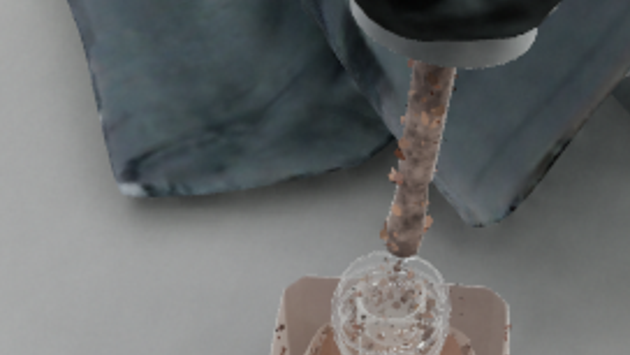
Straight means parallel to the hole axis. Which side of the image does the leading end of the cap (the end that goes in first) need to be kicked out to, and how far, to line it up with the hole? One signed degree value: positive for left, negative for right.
-5.8°
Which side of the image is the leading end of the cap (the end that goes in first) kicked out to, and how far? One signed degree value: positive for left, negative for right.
5.8°
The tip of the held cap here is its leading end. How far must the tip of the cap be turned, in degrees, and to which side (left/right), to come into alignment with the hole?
5.8 degrees, right
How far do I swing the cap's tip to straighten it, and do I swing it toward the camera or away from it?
9.4°, away from the camera
